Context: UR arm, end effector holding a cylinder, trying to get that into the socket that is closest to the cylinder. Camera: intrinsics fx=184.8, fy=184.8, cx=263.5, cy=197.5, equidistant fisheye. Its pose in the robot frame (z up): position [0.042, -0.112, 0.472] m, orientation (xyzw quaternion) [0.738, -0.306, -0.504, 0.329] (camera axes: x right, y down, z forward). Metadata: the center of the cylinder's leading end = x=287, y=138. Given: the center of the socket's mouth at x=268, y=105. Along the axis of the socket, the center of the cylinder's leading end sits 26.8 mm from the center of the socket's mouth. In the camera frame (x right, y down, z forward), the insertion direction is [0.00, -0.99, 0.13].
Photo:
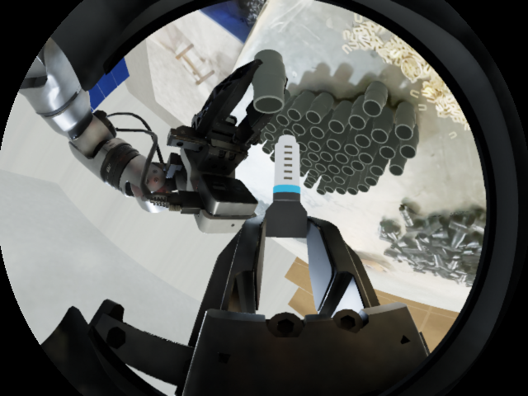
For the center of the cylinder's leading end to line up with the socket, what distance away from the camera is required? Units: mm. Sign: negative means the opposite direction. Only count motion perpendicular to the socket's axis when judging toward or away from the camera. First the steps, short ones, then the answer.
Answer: Leading end at x=287, y=138, socket at x=268, y=105
Gap along the axis ≈ 26.8 mm
Pushed straight in, it lands at x=285, y=103
Its miss has a component of 2.2 px closer to the camera
Scale that way ≈ 0.85 px/mm
Offset = 2.2 / 0.85 = 2.6 mm
So: +2.6

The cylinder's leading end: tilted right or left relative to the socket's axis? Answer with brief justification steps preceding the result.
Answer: Leading end at x=287, y=138
50 mm back along its center line: x=285, y=222
If it were straight, that would be at x=289, y=223
The difference has a component of 3.2 px left
At about 1.81 px/mm, that's 3.2 / 1.81 = 1.8 mm
Its back end leans asin(1.8 / 50) = 2° that way, so its leading end points right
So: Right

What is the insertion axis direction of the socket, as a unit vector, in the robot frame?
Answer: [0.00, 0.57, -0.82]

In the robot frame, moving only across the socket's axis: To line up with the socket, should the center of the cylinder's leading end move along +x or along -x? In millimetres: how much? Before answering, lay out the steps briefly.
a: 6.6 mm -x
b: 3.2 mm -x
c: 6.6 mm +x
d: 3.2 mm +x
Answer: Move right ≈ -11.2 mm, along [0.38, -0.76, -0.52]
Move farther from the camera ≈ 2.6 mm, along [-0.92, -0.32, -0.22]
x: -11.2 × 0.38 + 2.6 × -0.92 = -6.6 mm
So: a

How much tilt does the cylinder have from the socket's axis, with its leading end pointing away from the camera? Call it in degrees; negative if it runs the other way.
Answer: +1

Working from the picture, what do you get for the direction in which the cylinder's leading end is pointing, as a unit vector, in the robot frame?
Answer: [0.01, 0.54, -0.84]
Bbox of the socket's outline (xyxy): [255, 97, 282, 113]
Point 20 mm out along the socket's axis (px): x=268, y=130
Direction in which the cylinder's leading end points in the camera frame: [0.04, -0.99, 0.13]
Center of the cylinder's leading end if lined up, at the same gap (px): x=269, y=140
